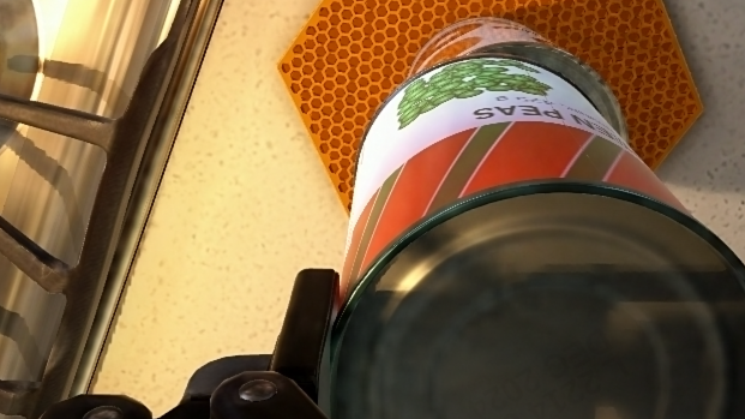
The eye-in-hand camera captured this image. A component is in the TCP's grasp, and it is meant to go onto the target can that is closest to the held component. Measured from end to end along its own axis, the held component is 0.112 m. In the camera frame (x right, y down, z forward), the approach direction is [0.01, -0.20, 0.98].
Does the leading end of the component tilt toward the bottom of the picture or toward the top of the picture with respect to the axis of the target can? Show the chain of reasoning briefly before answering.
Leading end at (485, 182)
50 mm back along its center line: (506, 252)
If it were straight, that would be at (505, 239)
The difference has a component of 13.2 px toward the bottom of the picture
At about 4.15 px/mm, that's 13.2 / 4.15 = 3.2 mm
Its rear end leans asin(3.2 / 50) = 4° that way, so its leading end points toward the top of the picture
So: Up
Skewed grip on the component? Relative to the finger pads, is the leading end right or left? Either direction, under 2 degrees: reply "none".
none
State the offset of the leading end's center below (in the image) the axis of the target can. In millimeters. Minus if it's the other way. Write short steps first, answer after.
Leading end at (485, 182), target can at (515, 154)
Gap along the axis ≈ 36.9 mm
Pushed straight on, it lands at (475, 153)
Its miss has a component of 0.6 px toward the top of the picture
Scale that way ≈ 2.99 px/mm
Offset = 0.6 / 2.99 = 0.2 mm
So: -0.2
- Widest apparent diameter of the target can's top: 227 px
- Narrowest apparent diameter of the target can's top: 218 px
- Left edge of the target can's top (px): (402, 154)
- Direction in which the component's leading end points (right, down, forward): [0.01, -0.26, 0.96]
